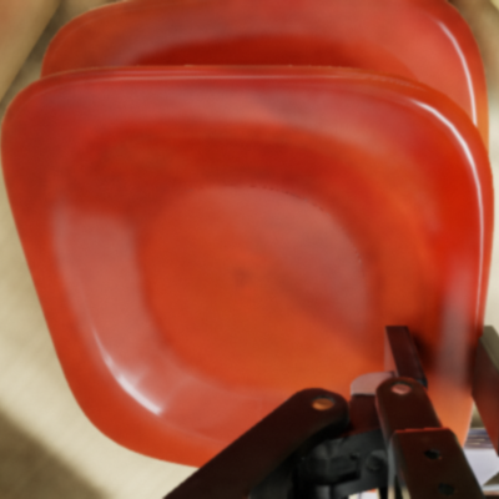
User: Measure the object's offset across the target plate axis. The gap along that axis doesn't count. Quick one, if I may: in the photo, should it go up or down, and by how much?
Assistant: Up, 17.6 mm
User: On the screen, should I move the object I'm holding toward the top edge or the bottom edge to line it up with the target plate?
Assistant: top
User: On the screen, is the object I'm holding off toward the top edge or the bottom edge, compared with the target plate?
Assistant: bottom
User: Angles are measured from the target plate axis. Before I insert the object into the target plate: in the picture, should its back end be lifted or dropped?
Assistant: Lifted
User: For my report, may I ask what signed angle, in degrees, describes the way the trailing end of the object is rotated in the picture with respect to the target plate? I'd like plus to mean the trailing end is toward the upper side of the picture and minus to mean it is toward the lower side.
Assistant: -7°
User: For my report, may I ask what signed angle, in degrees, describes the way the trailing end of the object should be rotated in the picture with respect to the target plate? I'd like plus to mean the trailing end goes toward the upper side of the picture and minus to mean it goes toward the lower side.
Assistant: +7°
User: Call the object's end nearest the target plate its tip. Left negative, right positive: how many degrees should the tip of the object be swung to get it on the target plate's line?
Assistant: -3°
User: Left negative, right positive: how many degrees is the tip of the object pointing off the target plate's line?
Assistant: 3°
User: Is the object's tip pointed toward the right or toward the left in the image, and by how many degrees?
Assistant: Toward the right, 3°
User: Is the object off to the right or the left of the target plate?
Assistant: It's off to the right.
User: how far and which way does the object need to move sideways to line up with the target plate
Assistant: 1.8 mm left
